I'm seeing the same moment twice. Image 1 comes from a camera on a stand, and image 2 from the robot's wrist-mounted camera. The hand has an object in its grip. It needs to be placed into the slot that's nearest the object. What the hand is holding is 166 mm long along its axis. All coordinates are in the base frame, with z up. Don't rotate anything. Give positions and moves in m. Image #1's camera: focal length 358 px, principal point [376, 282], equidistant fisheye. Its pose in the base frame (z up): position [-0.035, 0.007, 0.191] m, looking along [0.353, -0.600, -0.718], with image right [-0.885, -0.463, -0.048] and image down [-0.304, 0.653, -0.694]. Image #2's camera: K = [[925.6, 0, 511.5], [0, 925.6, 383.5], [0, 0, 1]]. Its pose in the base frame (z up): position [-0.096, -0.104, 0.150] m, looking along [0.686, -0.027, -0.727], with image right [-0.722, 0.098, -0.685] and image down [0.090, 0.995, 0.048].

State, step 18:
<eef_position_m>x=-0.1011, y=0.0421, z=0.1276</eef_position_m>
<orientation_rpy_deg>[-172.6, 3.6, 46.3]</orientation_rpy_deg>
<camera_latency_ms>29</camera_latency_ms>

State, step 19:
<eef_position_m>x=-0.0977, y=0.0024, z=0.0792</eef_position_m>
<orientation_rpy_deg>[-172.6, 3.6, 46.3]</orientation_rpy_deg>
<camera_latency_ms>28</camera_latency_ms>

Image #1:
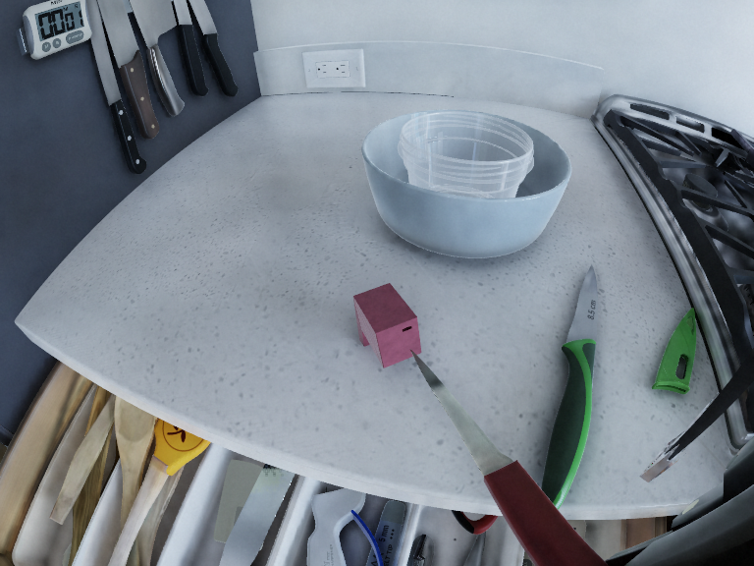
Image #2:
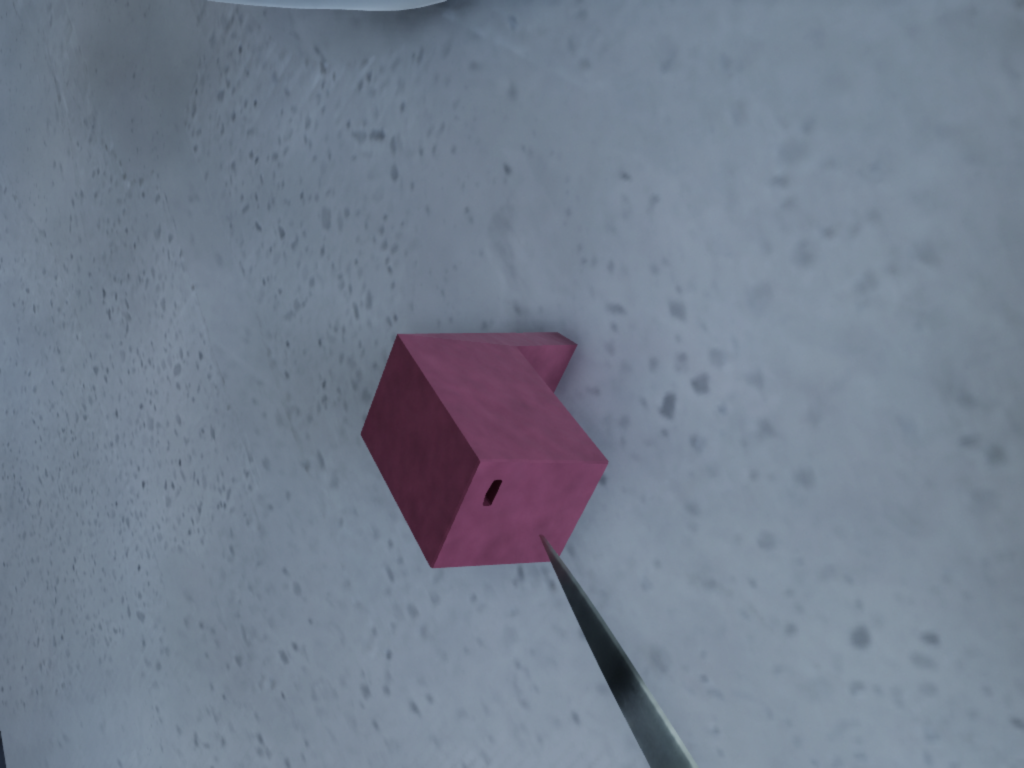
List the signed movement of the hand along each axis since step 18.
x=0.0034, y=-0.0397, z=-0.0484

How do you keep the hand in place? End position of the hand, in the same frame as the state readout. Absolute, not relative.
x=-0.0977, y=0.0024, z=0.0792

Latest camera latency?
28 ms
